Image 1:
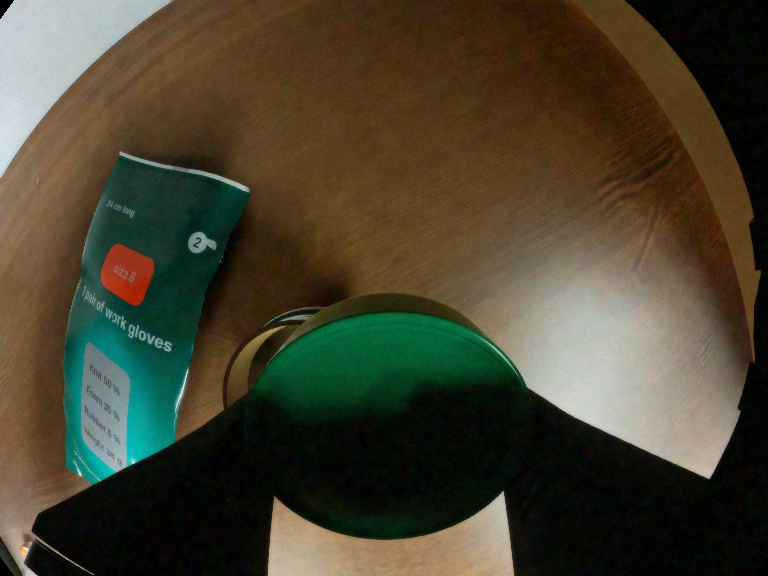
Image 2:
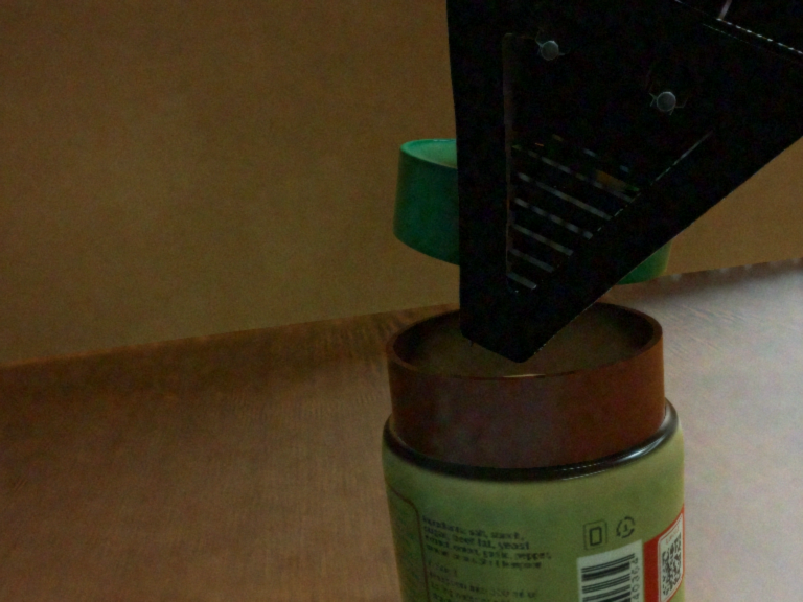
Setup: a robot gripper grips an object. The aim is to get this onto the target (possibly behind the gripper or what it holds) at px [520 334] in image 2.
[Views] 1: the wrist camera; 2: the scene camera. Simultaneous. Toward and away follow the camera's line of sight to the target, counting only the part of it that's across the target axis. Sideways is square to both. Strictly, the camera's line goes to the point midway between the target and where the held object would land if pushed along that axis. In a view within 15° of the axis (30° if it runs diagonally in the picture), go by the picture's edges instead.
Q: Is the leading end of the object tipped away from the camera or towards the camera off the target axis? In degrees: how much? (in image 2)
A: 3° away
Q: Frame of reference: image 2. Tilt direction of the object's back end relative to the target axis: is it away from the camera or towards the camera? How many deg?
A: 3° towards
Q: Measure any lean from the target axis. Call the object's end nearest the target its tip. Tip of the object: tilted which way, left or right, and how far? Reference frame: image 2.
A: 13° to the left
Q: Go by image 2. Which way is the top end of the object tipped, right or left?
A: It's tipped right.
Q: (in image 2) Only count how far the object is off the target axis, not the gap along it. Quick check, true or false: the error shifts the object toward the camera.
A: False
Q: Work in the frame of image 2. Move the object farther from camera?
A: No
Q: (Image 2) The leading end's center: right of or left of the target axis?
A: Right
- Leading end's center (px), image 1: (387, 410)
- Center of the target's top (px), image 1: (302, 408)
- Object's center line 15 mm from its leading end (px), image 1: (389, 443)
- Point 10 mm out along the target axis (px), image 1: (294, 418)
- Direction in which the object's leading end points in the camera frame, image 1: [-0.02, -0.18, 0.98]
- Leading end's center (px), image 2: (527, 243)
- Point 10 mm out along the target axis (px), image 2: (517, 289)
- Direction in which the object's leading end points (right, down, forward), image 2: [-0.11, 0.95, 0.31]
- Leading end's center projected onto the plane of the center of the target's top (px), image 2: (531, 301)
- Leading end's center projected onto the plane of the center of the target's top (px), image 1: (387, 395)
